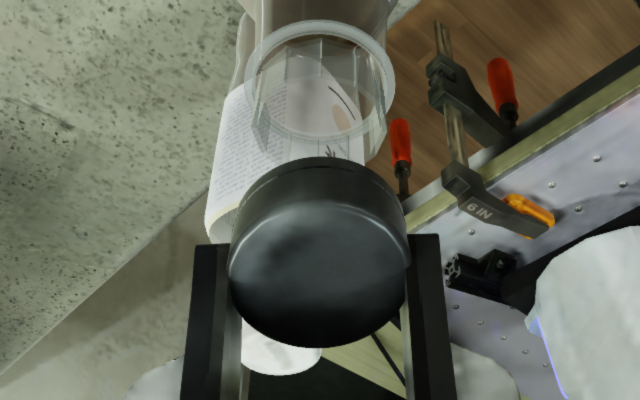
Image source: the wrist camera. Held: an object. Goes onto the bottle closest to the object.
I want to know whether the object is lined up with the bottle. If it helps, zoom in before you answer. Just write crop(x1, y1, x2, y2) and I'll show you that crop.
crop(150, 30, 480, 360)
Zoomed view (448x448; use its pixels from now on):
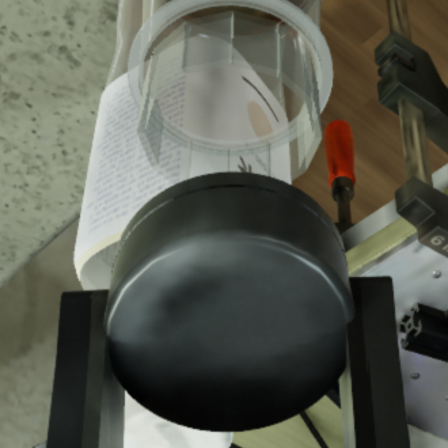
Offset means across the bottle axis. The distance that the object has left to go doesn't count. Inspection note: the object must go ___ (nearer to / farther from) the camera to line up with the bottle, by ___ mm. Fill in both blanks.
Nearer to, 7.5 mm
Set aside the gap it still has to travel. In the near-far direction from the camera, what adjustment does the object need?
Move it nearer the camera.
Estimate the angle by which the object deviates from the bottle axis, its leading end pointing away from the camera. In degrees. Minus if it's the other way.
16
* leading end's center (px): (229, 273)
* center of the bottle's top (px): (229, 135)
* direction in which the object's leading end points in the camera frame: [0.01, -0.52, 0.85]
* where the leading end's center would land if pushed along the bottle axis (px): (231, 166)
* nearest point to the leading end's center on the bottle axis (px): (227, 242)
